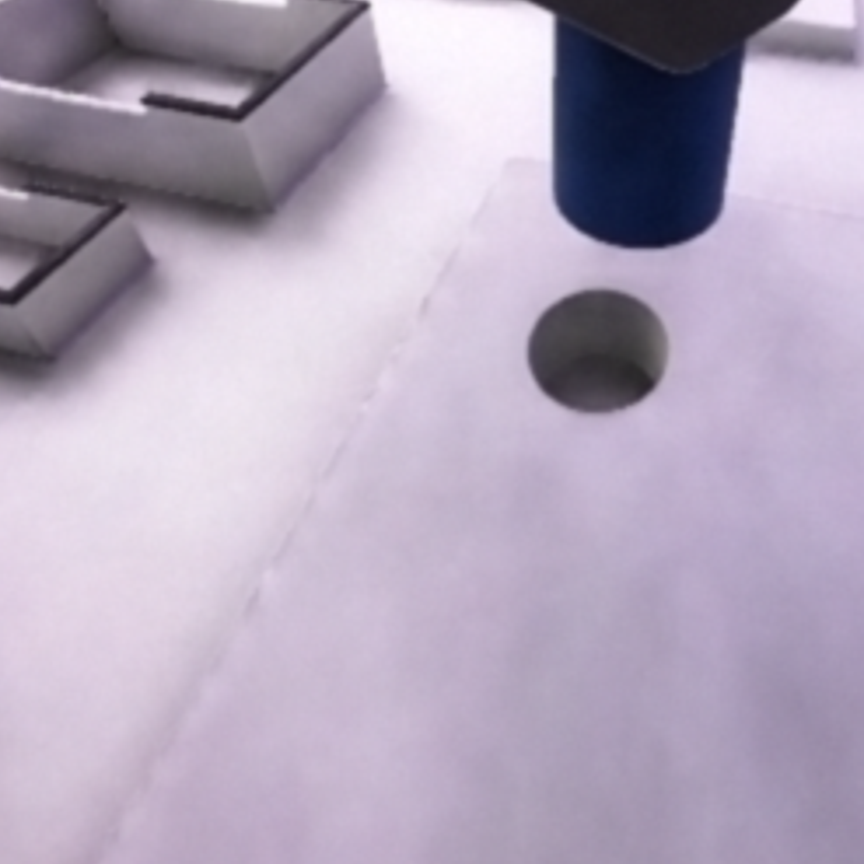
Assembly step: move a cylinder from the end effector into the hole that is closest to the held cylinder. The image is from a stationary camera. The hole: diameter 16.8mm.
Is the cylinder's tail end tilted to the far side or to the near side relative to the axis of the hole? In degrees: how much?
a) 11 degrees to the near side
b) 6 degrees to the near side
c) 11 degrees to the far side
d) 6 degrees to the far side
d
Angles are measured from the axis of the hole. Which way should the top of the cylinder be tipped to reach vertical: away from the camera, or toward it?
toward
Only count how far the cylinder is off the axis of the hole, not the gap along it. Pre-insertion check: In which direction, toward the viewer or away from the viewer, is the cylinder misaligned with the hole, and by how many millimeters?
Toward the viewer, 2.7 mm
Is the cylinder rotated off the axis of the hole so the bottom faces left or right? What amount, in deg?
left, 2 degrees
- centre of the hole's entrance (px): (598, 346)
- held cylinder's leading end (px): (638, 194)
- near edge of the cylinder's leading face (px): (639, 253)
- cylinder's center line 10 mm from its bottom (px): (644, 105)
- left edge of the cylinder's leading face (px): (553, 191)
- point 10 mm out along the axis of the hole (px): (598, 291)
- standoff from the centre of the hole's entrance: 27.4 mm
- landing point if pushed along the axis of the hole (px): (630, 366)
